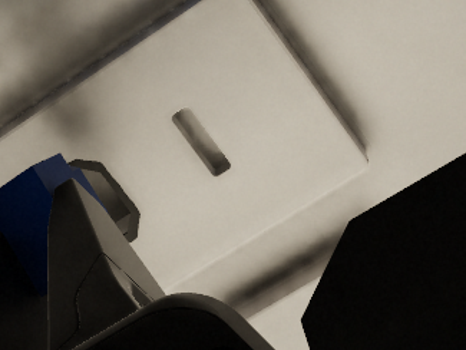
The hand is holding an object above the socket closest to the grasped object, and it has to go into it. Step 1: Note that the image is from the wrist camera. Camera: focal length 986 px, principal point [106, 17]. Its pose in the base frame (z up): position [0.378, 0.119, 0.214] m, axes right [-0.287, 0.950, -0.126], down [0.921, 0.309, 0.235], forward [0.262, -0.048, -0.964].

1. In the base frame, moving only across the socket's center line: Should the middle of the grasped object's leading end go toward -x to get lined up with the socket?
no
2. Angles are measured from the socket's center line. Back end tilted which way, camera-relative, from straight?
Toward the camera.
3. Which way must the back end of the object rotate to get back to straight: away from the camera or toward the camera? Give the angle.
Away from the camera, 9°
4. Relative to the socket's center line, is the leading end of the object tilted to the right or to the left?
right
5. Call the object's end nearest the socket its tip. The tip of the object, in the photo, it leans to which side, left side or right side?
right
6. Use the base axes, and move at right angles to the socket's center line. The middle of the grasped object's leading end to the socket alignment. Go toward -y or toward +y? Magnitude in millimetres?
+y, 3 mm
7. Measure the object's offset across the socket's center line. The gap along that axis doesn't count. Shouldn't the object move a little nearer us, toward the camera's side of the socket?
No
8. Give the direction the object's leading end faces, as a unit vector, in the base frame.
[0.15, 0.22, -0.96]
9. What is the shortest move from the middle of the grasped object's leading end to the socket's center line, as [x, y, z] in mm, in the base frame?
[4.6, 3.4, 0.0]
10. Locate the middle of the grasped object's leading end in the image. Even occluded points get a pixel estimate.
[80, 203]
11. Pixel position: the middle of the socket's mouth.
[97, 203]
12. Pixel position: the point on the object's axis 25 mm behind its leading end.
[37, 230]
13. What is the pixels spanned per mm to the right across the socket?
4.5
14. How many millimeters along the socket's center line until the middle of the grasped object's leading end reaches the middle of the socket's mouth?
12 mm
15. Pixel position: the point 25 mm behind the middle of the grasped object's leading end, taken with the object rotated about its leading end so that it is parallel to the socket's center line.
[60, 260]
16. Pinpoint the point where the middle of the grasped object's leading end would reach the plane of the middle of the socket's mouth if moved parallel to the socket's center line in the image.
[88, 180]
